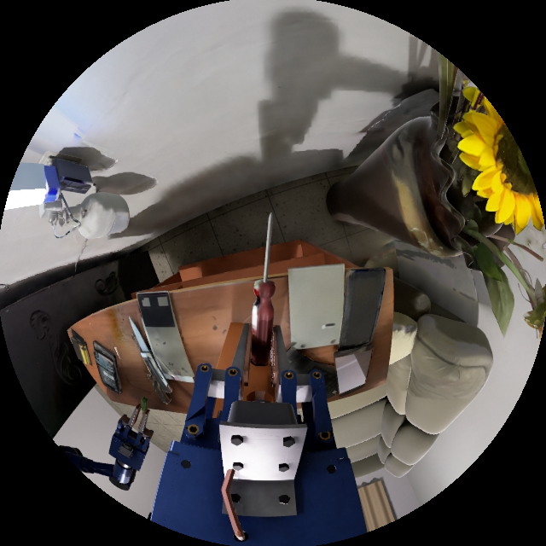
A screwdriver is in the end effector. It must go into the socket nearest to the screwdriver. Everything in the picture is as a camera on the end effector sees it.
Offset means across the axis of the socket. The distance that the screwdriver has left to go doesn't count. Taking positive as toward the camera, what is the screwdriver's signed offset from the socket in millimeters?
+4 mm
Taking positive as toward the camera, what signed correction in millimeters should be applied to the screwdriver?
-4 mm
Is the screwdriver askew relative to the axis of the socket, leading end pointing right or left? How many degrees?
Left, 1°
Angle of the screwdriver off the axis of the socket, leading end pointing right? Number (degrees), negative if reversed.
-1
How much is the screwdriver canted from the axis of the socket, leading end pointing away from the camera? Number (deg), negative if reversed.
+6
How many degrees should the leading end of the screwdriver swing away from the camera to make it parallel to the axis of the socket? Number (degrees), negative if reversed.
-6
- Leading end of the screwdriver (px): x=260, y=358
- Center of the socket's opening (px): x=260, y=359
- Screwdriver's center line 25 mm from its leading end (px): x=261, y=339
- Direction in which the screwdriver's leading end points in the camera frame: [-0.08, 0.93, 0.35]
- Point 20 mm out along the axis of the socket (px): x=261, y=343
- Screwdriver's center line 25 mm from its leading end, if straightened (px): x=261, y=338
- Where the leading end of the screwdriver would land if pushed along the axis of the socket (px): x=260, y=361
